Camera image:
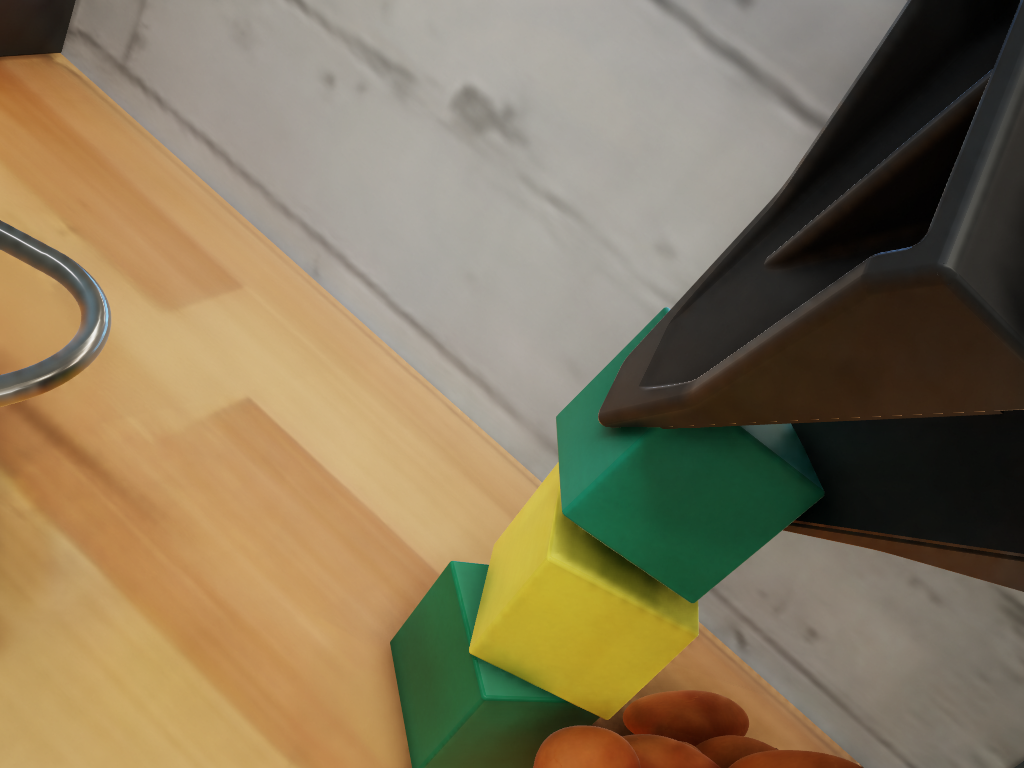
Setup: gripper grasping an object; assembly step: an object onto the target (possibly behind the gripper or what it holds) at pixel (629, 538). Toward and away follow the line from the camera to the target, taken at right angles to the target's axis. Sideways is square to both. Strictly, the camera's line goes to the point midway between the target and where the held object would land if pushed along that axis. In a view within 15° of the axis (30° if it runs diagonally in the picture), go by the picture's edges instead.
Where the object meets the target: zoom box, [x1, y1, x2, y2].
[380, 330, 800, 750]
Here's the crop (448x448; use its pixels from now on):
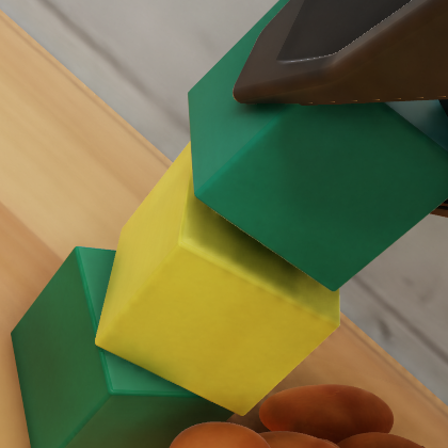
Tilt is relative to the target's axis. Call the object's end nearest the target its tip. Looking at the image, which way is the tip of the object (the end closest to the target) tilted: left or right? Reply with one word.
left
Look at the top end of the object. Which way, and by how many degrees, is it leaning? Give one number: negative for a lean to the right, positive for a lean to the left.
-6°
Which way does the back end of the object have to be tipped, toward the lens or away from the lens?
Toward the lens
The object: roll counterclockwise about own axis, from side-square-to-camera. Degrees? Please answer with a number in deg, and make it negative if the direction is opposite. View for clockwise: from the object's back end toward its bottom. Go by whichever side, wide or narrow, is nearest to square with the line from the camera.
30
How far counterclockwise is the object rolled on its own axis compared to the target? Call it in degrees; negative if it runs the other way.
4
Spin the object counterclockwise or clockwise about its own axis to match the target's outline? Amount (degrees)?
clockwise, 4°
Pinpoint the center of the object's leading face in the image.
[256, 188]
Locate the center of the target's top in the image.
[266, 221]
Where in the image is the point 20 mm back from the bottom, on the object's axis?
[344, 107]
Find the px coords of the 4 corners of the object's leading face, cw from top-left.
[185, 92], [308, 181], [334, 295], [191, 198]
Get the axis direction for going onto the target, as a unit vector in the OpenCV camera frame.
[-0.47, 0.69, 0.55]
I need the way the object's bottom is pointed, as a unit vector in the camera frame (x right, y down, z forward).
[-0.64, 0.67, 0.38]
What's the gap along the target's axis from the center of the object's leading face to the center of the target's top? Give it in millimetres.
4.9 mm
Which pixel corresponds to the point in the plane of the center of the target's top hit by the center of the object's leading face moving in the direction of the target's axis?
[239, 207]
